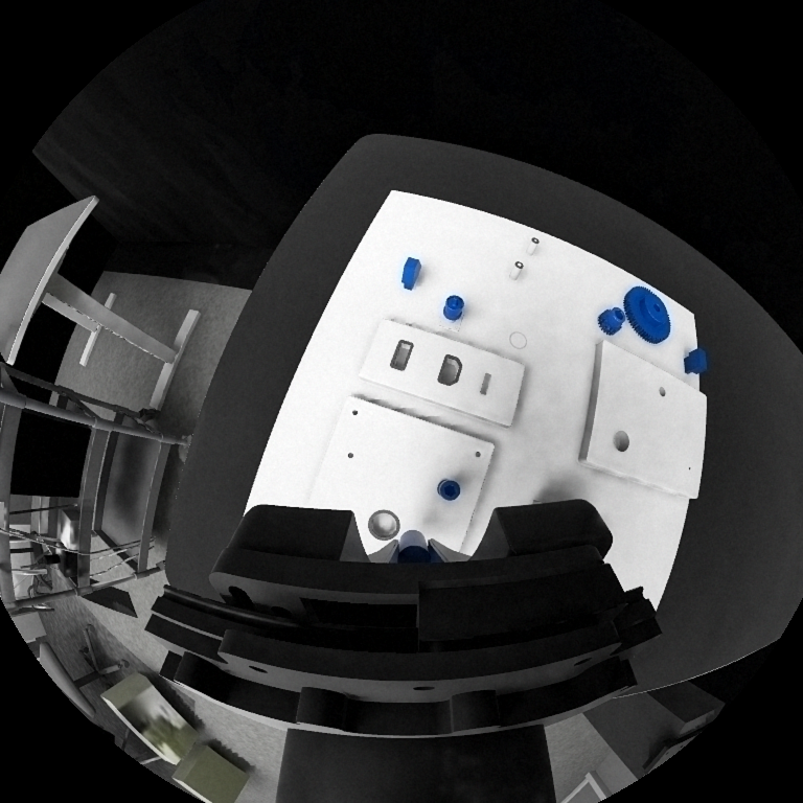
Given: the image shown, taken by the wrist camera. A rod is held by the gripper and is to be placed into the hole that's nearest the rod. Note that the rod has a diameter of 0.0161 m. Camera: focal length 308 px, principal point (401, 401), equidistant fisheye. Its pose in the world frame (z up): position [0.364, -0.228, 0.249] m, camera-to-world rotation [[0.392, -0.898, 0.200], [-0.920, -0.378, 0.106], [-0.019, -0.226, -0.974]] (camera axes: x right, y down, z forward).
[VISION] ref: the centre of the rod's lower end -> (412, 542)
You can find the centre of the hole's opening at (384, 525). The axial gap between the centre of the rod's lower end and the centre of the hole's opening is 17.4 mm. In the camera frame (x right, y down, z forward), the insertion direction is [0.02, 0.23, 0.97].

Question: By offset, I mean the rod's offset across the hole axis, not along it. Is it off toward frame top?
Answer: No
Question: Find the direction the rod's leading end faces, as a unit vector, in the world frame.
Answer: [-0.03, -0.02, -1.00]
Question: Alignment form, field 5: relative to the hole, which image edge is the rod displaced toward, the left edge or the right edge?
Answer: Right edge
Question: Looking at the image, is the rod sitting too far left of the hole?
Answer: No
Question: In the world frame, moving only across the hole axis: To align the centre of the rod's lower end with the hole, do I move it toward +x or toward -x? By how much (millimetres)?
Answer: 0 mm
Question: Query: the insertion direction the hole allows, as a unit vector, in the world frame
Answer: [0.00, 0.00, -1.00]
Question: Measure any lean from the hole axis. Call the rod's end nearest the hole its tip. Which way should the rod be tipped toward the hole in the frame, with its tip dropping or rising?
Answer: rising
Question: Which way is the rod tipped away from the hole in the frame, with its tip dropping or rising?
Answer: dropping
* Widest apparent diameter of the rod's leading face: 26 px
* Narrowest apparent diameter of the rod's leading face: 24 px
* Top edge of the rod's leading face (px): (412, 529)
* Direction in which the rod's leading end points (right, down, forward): [0.02, 0.26, 0.97]
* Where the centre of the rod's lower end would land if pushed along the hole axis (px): (412, 536)
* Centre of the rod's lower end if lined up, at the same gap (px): (381, 530)
